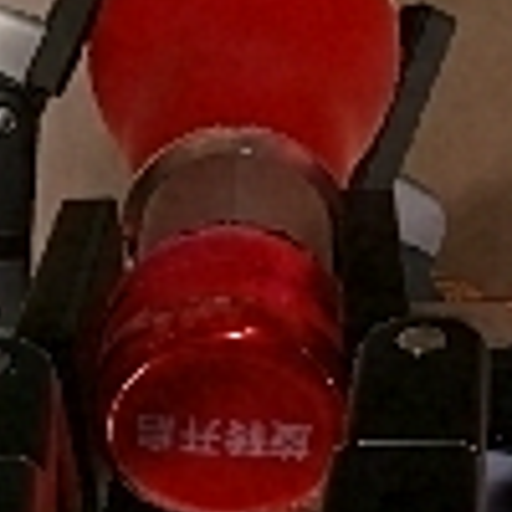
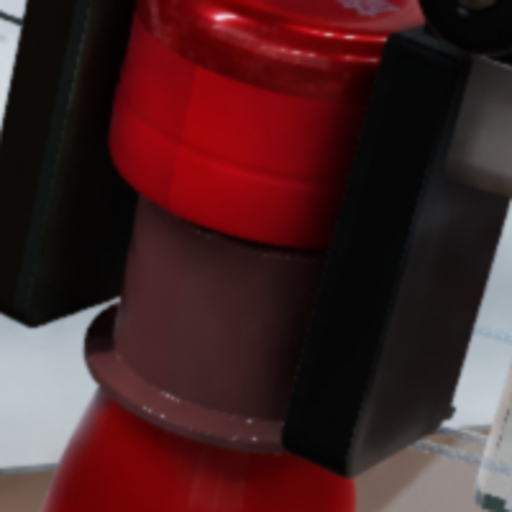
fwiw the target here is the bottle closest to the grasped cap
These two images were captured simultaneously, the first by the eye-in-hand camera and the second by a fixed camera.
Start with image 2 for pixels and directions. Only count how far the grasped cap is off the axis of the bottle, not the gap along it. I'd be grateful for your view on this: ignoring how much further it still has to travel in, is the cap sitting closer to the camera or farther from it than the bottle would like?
closer
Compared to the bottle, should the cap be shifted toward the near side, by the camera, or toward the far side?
Toward the far side, 1.2 mm.
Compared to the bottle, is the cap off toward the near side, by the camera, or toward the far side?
Toward the near side, 1.2 mm.
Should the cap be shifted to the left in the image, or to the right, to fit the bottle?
It should be shifted to the right.
